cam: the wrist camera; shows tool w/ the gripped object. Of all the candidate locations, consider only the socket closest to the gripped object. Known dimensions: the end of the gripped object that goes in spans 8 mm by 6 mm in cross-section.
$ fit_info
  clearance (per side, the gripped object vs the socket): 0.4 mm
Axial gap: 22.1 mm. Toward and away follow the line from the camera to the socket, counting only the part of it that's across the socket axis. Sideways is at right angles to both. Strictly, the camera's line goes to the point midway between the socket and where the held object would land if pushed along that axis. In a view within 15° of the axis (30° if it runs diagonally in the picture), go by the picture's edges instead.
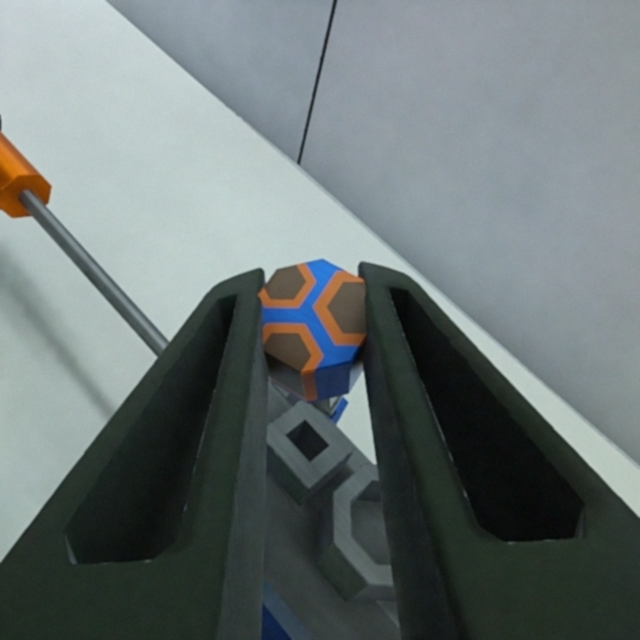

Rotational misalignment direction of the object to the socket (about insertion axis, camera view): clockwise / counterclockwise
counterclockwise
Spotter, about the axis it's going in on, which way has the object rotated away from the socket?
Counterclockwise
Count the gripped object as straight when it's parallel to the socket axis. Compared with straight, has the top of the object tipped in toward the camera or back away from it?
It has tipped 19 degrees in toward the camera.
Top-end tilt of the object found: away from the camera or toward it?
The top end is tilted 19° toward the camera.
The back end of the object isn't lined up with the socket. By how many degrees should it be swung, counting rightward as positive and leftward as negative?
+7°
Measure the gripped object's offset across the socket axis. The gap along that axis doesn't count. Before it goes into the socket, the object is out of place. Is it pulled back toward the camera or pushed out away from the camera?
Pulled back
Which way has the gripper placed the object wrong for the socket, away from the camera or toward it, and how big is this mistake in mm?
Toward the camera, 0.9 mm.
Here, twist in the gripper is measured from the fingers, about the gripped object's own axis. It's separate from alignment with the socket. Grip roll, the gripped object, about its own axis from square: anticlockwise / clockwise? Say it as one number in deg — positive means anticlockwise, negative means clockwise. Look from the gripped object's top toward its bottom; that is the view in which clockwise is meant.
-35
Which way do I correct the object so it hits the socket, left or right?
right
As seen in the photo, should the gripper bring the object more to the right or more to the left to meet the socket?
It should bring it more to the right.
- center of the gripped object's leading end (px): (321, 395)
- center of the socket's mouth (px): (307, 440)
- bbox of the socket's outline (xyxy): [284, 419, 329, 462]
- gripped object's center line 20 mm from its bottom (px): (317, 364)
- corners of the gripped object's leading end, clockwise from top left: (312, 373), (345, 393), (330, 417), (296, 397)
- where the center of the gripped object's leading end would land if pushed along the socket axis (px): (300, 440)
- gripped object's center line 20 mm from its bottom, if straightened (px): (345, 340)
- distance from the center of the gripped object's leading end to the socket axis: 1.7 mm
